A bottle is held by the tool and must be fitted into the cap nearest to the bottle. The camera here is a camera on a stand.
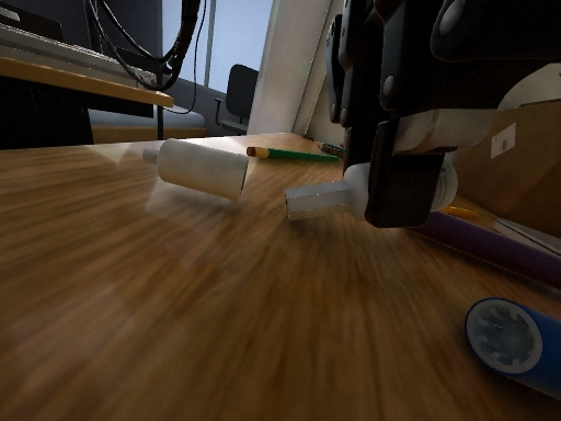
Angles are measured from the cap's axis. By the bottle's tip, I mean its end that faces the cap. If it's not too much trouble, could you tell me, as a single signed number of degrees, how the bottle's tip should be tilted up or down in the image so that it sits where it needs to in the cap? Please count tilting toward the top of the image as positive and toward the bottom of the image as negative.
+22.5°

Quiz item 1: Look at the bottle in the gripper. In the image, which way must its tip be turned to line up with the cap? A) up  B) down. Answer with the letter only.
A

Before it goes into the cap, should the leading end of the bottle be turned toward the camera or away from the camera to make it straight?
toward

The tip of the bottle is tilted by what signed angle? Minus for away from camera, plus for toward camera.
-9.3°

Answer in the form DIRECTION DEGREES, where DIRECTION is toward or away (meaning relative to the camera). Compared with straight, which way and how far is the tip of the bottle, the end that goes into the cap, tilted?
away 9.3

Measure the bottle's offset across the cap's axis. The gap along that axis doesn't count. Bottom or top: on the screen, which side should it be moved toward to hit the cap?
top

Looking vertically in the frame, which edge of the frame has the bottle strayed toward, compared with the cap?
The bottom edge
